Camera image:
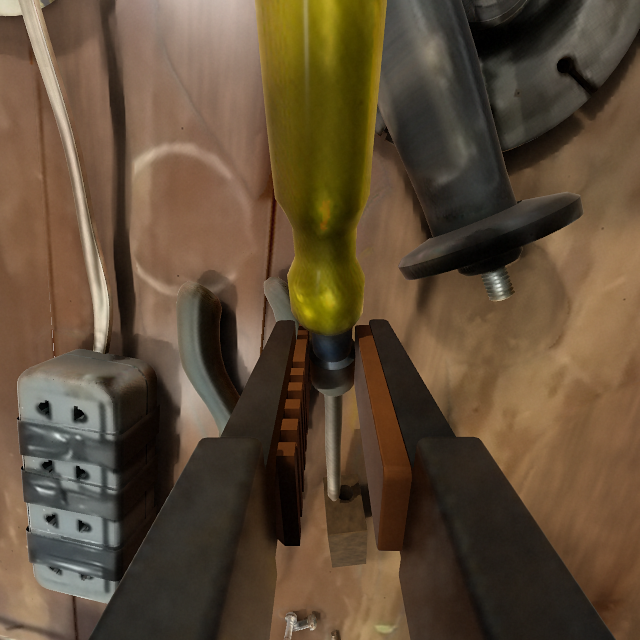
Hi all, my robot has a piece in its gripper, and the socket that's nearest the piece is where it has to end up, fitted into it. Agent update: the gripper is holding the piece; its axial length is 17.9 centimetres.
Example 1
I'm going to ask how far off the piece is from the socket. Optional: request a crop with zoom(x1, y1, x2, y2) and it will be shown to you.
zoom(270, 430, 390, 550)
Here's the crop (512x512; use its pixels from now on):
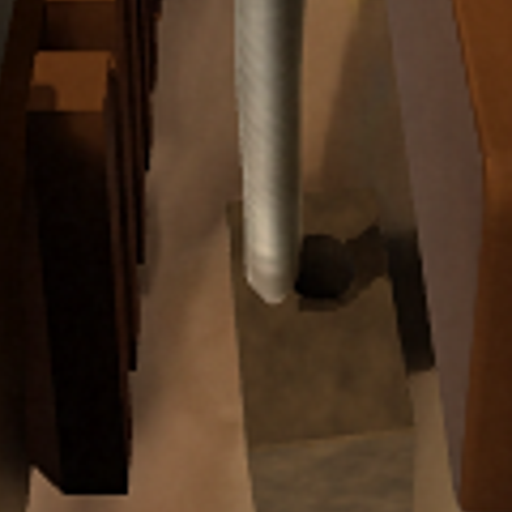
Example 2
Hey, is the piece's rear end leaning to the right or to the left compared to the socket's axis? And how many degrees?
Right, 3 deg
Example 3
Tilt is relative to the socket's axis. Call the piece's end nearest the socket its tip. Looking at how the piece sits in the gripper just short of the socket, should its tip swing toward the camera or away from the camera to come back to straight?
Its tip should swing 3° toward the camera.
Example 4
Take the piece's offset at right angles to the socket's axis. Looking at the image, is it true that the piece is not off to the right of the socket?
Yes
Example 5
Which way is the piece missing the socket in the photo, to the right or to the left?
It's missing it to the left.
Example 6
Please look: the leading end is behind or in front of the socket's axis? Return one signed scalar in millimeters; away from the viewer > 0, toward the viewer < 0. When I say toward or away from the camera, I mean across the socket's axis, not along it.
-5.2
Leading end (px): (273, 294)
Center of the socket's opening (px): (317, 267)
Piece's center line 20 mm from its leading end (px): (274, 195)
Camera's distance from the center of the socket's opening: 15.3 cm
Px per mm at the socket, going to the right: 10.4
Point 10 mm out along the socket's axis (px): (315, 217)
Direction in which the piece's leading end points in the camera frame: [0.02, 0.76, 0.65]
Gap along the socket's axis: 7.0 mm
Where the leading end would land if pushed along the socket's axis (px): (276, 327)
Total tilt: 4 deg
